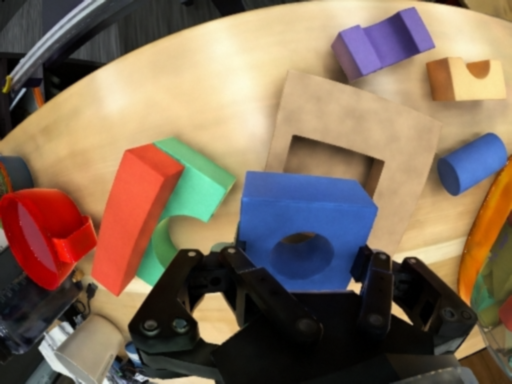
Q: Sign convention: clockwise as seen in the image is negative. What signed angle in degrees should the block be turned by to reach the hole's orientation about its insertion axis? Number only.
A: -7.7
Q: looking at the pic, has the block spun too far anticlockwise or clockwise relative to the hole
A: anticlockwise
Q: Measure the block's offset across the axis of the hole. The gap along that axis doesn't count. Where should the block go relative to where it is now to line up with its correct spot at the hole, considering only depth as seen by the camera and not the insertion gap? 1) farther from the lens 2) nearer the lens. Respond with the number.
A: 2
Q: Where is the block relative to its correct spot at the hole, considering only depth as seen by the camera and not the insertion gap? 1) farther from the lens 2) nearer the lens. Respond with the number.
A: 1
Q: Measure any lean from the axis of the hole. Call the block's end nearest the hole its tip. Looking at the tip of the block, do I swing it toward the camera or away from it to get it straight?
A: Away
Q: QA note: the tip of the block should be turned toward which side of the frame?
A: Right
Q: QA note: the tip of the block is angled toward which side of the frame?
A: Left
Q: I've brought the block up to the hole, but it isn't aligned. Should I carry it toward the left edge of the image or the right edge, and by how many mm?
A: The right edge, 28 mm
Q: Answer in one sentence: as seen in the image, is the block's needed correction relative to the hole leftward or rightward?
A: Its needed correction is rightward.
